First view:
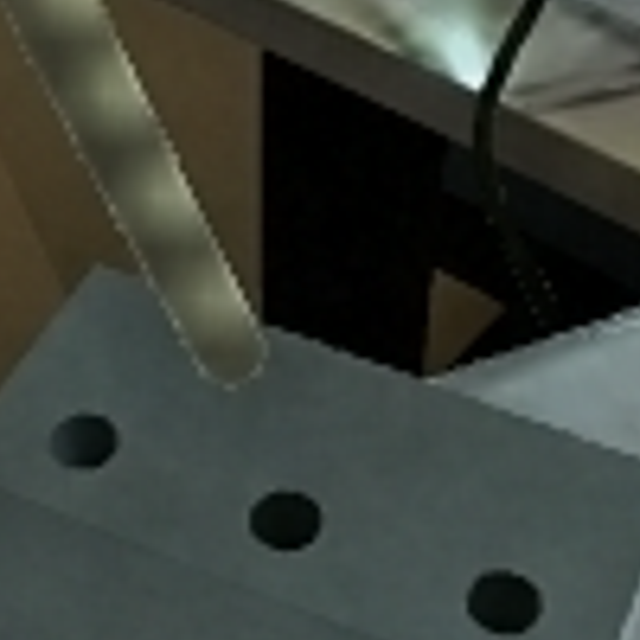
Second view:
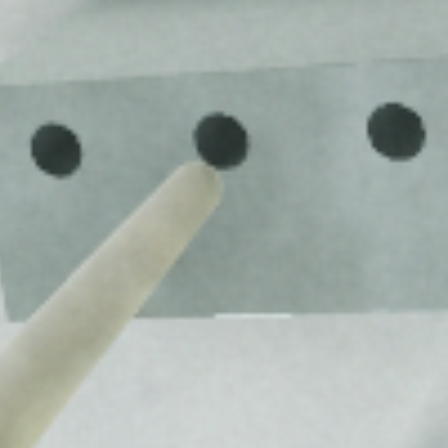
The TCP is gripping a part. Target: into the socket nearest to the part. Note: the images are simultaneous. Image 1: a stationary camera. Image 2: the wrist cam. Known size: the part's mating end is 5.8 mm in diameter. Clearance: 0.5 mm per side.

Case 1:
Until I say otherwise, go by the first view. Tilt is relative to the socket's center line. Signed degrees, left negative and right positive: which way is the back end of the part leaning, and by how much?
-18°
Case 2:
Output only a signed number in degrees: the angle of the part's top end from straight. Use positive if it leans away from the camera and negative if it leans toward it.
-4
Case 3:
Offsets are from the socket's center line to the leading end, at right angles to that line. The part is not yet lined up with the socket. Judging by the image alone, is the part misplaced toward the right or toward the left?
Toward the left
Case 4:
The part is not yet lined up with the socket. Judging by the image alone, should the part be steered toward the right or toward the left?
Toward the right
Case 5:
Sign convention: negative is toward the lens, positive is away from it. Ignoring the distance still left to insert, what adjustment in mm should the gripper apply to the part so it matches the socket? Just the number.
-1.0
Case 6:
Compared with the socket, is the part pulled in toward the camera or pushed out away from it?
Pushed out
